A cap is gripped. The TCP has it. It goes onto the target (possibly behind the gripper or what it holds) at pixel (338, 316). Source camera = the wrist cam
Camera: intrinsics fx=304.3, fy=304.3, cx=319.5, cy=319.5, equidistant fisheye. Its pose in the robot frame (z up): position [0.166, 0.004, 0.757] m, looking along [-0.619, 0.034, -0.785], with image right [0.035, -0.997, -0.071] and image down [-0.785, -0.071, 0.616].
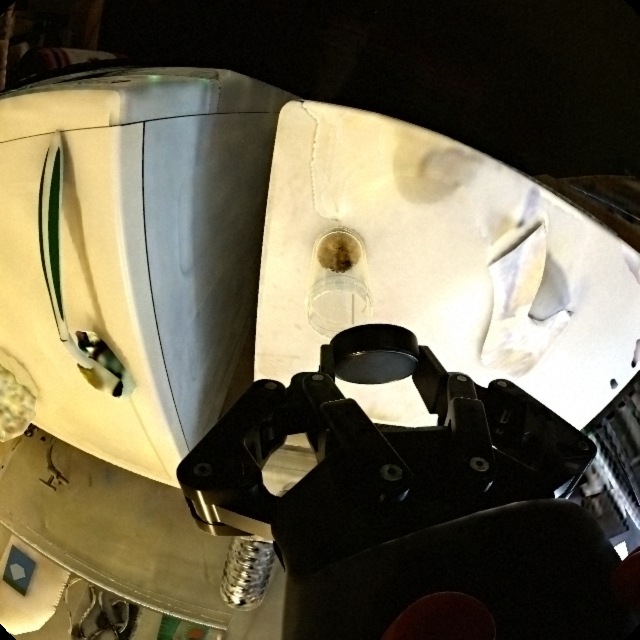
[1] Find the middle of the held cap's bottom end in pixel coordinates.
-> (373, 346)

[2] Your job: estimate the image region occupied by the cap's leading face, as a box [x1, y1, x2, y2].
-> [329, 323, 417, 363]

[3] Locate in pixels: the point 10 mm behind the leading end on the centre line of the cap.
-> (374, 362)

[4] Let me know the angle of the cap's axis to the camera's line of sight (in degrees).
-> 63 degrees

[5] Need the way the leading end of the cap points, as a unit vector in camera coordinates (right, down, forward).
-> [0.03, -0.85, 0.52]

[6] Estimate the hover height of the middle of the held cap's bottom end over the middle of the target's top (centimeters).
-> 3.24 cm

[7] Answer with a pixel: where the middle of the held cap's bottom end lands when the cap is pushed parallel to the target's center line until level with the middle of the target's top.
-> (370, 311)

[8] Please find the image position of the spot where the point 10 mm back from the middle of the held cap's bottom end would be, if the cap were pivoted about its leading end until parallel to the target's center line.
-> (374, 358)

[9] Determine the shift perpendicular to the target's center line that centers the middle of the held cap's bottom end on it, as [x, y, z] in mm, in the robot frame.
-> [-5.9, 20.0, 0.0]

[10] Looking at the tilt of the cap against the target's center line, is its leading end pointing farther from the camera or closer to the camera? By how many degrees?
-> Closer, 20 degrees

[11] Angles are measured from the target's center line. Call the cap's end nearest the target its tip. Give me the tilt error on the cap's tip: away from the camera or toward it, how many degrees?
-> Toward the camera, 20°

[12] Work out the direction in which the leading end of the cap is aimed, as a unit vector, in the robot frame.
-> [0.34, 0.05, -0.94]

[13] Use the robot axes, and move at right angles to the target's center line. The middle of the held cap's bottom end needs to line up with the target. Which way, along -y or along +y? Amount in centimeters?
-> +y, 2.00 cm

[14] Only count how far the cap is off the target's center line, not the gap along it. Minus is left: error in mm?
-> 20.6 mm

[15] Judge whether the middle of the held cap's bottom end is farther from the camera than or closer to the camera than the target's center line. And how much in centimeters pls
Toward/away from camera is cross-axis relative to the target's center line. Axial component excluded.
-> Closer, 0.32 cm
